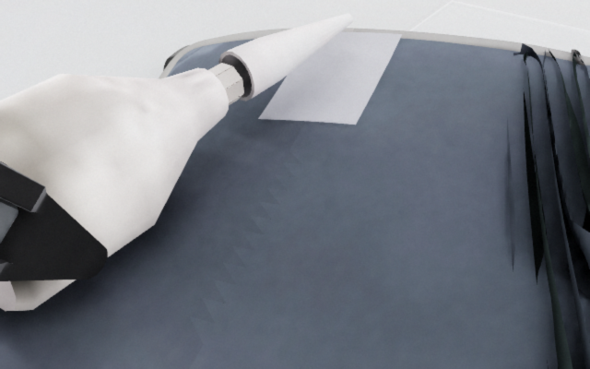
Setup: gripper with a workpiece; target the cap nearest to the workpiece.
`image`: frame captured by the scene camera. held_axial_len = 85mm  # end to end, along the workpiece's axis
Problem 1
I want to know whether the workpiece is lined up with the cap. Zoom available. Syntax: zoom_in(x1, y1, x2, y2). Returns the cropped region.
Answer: zoom_in(90, 0, 300, 210)
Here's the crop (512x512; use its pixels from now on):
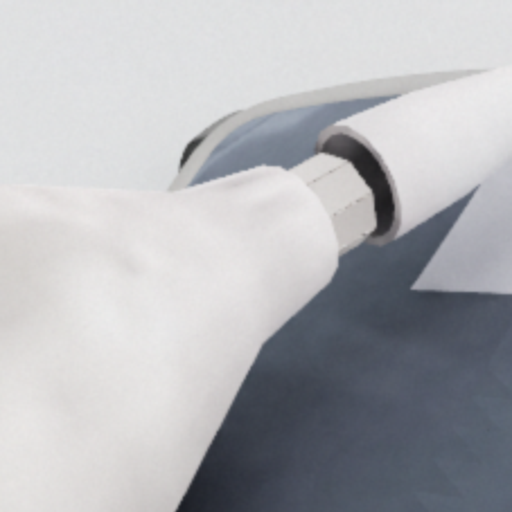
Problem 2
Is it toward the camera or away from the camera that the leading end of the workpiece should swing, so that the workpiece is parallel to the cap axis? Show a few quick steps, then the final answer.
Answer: Leading end at [340, 198]
30 mm back along its center line: [153, 305]
If it were straight, that would be at [136, 303]
The difference has a component of 11.7 px toward the camera
At about 3.73 px/mm, that's 11.7 / 3.73 = 3.1 mm
Its back end leans asin(3.1 / 30) = 6° that way, so its leading end points away from the camera
Answer: Toward
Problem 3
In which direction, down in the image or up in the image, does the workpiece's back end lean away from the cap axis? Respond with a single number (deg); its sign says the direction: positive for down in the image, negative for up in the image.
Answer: 2
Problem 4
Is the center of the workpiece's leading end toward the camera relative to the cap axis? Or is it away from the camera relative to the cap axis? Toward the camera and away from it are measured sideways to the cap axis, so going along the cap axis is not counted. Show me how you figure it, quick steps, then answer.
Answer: Leading end at [340, 198], cap at [356, 186]
Gap along the axis ≈ 1.5 mm
Pushed straight in, it lands at [350, 194]
Its miss has a component of 9.7 px away from the camera
Scale that way ≈ 4.43 px/mm
Offset = 9.7 / 4.43 = 2.2 mm
Answer: Away
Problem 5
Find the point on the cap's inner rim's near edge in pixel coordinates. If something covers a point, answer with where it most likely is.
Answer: [384, 172]
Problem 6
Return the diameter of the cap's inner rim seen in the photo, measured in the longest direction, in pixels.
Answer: 112 px
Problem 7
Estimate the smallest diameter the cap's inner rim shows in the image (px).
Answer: 59 px
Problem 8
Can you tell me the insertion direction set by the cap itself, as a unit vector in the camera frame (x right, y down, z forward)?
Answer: [0.70, -0.47, 0.53]
